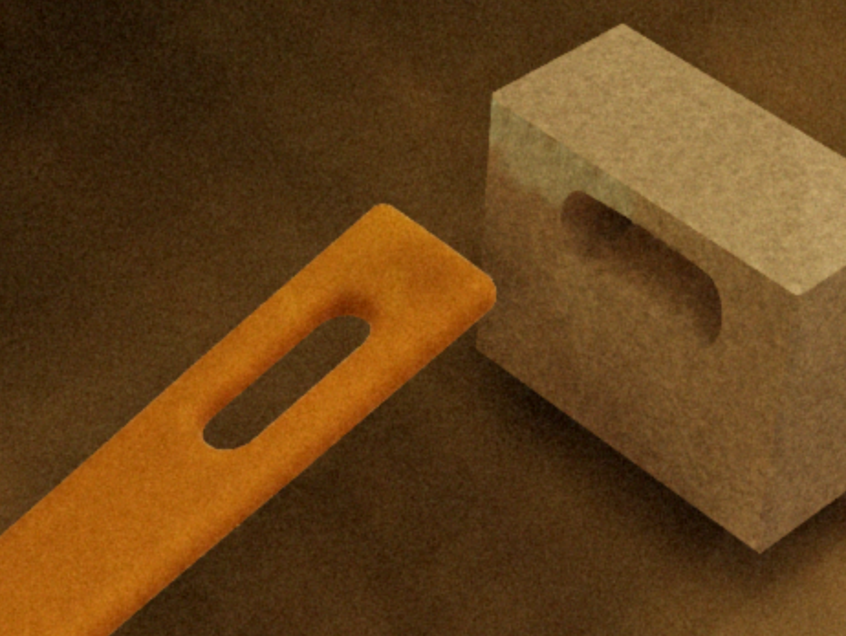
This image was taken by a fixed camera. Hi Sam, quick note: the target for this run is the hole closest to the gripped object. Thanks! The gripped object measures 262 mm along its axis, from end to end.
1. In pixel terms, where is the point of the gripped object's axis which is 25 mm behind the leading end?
(301,366)
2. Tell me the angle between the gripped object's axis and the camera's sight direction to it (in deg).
70°
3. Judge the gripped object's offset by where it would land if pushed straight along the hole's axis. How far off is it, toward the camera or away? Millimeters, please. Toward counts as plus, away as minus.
-11.6 mm
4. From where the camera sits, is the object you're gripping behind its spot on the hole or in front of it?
Behind
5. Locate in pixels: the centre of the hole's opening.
(639,266)
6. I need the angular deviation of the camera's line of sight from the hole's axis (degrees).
53°
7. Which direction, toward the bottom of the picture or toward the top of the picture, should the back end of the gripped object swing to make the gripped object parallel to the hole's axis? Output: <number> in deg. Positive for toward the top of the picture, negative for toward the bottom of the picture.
+10
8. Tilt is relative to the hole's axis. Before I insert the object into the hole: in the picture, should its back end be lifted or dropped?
Lifted
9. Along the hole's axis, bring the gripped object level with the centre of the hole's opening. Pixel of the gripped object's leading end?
(535,193)
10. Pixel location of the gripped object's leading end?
(443,245)
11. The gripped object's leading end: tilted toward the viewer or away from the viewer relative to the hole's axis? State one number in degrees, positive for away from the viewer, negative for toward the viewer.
-13
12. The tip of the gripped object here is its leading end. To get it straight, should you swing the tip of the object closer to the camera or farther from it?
farther
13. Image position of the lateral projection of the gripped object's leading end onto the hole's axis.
(548,322)
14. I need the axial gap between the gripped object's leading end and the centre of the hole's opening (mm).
16.8 mm
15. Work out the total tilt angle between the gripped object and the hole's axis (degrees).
17°
